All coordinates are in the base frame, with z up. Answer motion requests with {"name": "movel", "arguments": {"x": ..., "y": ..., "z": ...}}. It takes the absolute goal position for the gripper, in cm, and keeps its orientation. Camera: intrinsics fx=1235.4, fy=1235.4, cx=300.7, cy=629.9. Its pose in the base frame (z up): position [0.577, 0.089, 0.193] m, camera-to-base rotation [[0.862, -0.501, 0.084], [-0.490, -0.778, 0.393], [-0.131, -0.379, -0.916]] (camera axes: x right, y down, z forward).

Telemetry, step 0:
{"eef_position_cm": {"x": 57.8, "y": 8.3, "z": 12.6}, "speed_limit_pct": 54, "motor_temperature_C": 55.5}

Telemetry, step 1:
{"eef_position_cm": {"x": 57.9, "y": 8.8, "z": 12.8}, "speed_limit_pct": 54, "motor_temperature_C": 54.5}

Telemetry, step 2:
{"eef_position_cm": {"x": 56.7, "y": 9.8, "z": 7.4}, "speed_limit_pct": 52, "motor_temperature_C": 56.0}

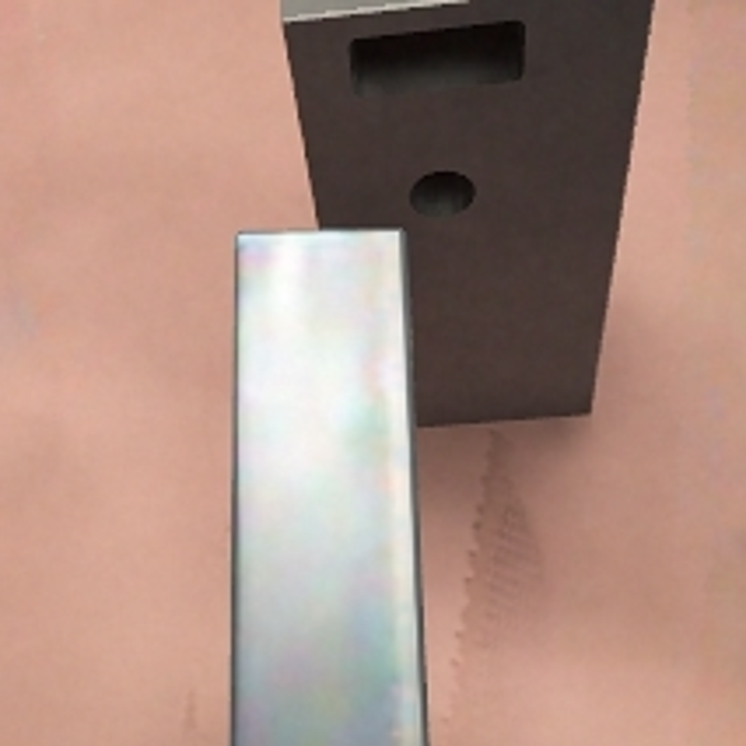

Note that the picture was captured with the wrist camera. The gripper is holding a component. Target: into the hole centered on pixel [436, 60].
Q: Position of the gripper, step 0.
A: {"x": 57.8, "y": 8.3, "z": 12.6}

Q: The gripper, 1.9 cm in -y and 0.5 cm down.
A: {"name": "movel", "arguments": {"x": 56.7, "y": 7.9, "z": 6.9}}
